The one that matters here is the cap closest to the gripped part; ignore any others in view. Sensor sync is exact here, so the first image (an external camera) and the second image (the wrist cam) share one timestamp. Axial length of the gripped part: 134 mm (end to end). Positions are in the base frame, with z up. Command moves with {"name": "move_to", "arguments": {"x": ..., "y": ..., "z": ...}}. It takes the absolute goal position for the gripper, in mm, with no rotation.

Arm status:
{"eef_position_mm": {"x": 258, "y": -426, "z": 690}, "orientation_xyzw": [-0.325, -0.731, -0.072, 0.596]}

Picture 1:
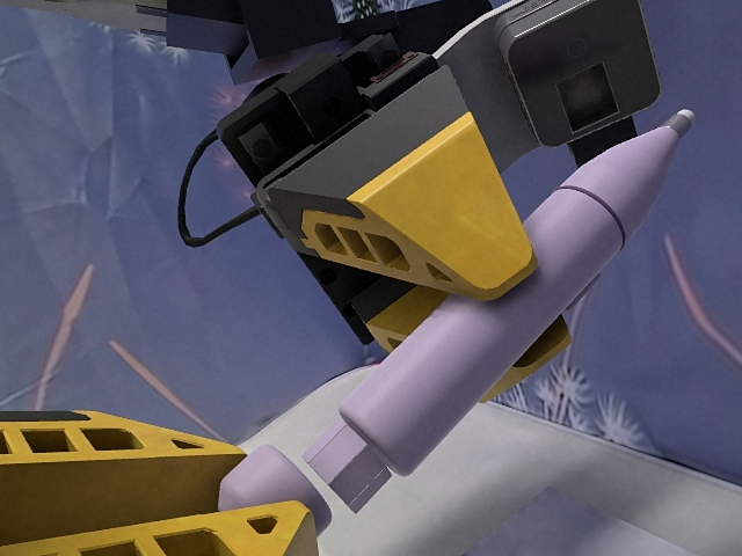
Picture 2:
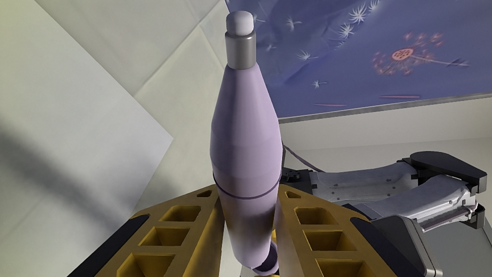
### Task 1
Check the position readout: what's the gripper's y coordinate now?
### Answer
-426
